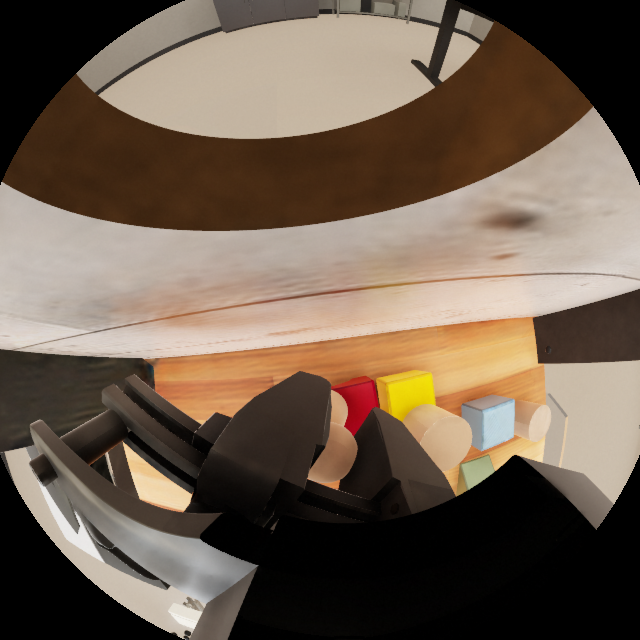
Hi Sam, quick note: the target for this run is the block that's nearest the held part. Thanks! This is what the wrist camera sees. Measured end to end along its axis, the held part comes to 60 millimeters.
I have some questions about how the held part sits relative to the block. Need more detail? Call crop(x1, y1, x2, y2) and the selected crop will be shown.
crop(230, 260, 470, 500)
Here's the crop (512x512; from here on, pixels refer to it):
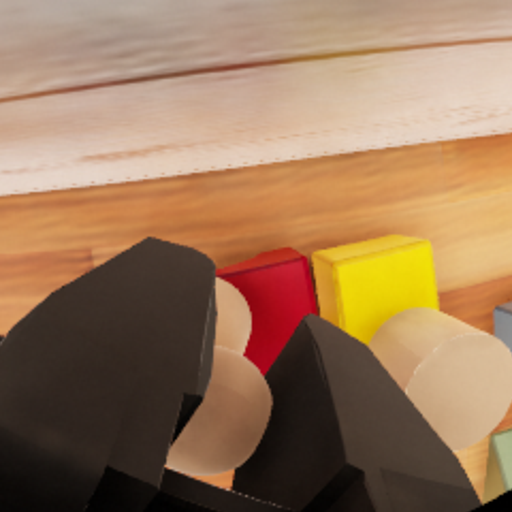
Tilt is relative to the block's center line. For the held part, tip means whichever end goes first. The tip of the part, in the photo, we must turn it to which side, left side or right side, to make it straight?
right
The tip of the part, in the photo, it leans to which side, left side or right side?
left
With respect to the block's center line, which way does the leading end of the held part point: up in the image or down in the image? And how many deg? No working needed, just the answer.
up, 1.5 degrees
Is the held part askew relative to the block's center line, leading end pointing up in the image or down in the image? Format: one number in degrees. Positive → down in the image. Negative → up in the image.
-1.5
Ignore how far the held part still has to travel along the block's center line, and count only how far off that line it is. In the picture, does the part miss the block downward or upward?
It misses upward in the picture.
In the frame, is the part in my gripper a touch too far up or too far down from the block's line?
up
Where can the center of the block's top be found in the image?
(201, 336)
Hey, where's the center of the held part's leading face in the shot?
(200, 323)
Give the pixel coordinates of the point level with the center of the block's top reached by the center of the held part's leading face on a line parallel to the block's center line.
(201, 318)
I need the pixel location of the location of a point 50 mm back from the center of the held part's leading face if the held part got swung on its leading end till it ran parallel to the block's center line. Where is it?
(193, 401)
